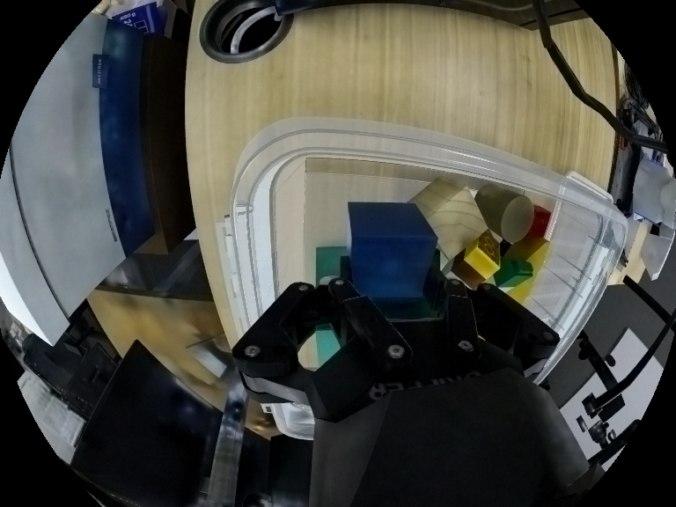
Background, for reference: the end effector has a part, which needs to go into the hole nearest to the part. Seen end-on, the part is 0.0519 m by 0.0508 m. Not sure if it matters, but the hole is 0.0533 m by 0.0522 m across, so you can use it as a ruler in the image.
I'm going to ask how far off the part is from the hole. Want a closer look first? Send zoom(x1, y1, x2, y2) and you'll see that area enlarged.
zoom(310, 170, 490, 350)
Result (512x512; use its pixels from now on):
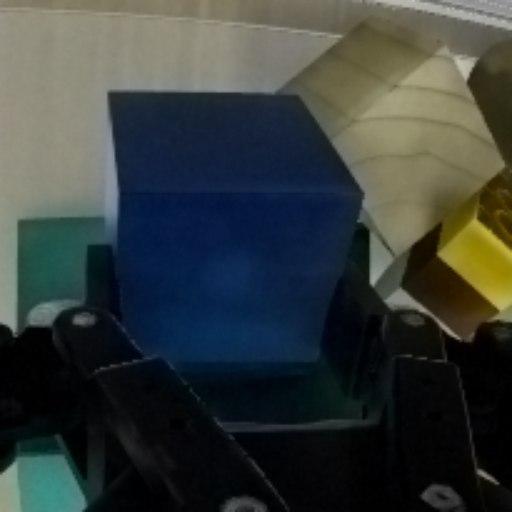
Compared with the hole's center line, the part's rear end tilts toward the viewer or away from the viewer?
Toward
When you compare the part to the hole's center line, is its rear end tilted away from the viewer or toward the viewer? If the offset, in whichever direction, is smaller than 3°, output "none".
Toward
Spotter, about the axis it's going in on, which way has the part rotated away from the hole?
Clockwise
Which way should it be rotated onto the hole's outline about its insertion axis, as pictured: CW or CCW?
CCW
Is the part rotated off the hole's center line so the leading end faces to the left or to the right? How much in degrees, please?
Left, 2°
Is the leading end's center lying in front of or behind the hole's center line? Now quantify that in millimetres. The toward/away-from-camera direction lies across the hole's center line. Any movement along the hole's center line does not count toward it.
0 mm
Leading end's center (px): (202, 305)
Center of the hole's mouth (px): (199, 322)
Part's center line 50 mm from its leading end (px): (223, 142)
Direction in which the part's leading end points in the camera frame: [0.01, 0.81, 0.58]
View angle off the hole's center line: 56°
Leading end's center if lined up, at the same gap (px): (201, 304)
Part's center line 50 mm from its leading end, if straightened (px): (218, 130)
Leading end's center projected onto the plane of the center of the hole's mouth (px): (200, 323)
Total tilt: 8°
